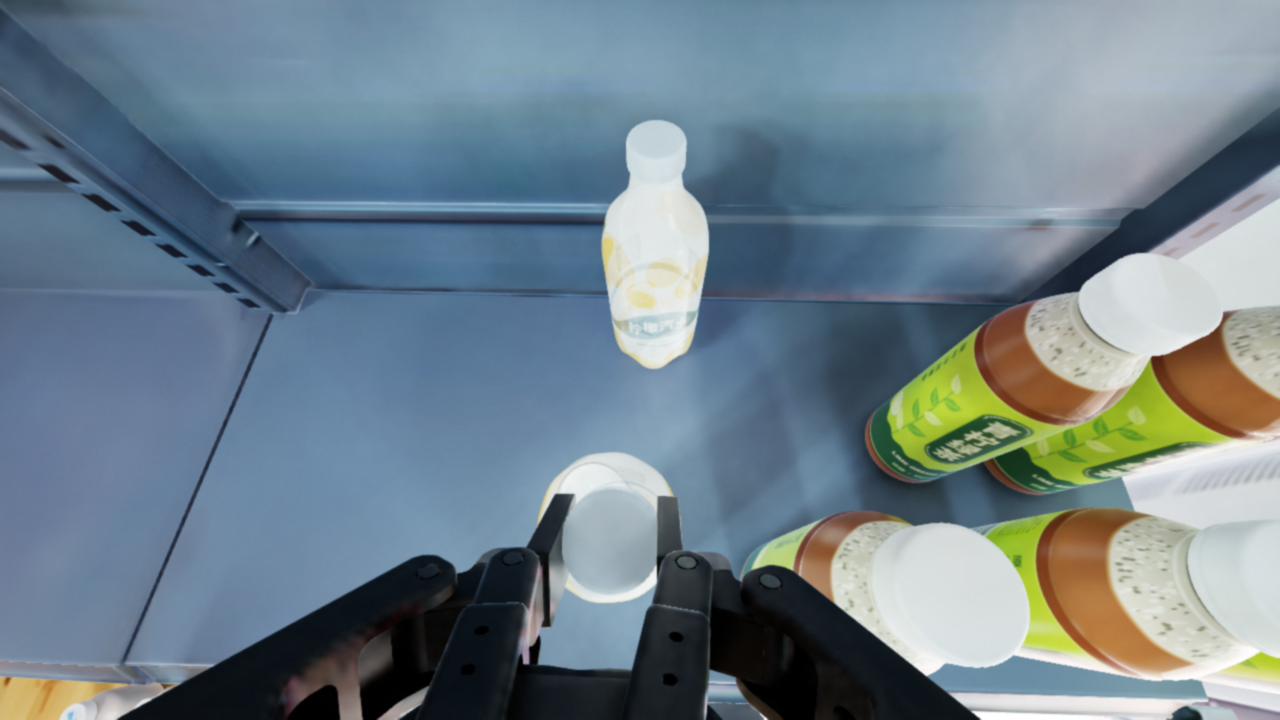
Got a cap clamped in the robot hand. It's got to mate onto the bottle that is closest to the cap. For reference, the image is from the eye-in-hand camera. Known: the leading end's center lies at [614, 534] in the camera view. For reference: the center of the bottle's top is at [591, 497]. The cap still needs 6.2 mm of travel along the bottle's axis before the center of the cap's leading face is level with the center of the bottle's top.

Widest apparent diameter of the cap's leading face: 99 px
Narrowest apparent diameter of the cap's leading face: 94 px
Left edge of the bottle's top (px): [555, 497]
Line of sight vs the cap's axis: 9°
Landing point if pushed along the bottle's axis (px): [615, 535]

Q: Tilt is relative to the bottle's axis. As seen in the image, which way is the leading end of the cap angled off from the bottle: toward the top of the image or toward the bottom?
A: top

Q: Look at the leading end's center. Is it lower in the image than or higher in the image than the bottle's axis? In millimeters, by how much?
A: 12.3 mm lower

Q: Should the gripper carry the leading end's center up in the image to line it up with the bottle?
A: Yes
